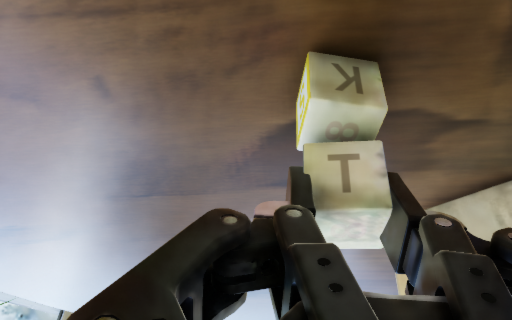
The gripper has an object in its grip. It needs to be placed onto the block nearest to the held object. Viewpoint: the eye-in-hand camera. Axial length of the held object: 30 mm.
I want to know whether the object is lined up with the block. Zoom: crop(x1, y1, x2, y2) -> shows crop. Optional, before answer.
crop(210, 50, 420, 260)
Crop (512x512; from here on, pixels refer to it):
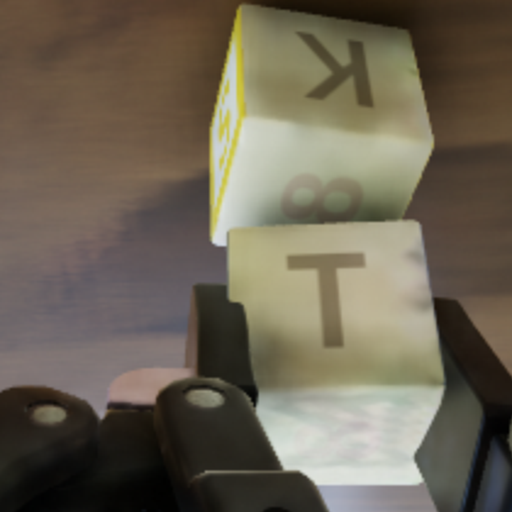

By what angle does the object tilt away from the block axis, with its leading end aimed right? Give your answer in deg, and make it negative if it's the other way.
0

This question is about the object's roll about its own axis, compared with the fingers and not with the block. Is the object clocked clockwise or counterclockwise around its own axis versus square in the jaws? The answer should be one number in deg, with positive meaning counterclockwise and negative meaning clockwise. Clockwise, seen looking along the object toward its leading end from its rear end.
9

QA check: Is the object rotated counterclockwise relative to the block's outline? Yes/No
Yes

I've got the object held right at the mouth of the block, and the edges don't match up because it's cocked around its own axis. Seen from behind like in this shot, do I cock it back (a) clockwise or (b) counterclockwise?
a

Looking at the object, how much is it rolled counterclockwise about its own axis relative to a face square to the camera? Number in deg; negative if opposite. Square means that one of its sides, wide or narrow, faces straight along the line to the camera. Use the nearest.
-5

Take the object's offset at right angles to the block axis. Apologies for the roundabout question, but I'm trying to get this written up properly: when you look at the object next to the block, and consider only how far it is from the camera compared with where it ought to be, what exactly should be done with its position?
Move it closer to the camera

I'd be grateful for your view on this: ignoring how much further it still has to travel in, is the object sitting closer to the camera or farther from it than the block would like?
farther

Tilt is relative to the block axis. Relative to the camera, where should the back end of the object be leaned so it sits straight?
Toward the camera

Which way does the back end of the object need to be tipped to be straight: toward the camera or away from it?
The back end needs to be tipped toward the camera.
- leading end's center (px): (318, 279)
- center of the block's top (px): (316, 198)
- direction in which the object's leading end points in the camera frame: [0.05, -0.78, 0.62]
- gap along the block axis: 3 mm
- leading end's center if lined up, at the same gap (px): (317, 210)
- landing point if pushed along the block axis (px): (318, 267)
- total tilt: 4°
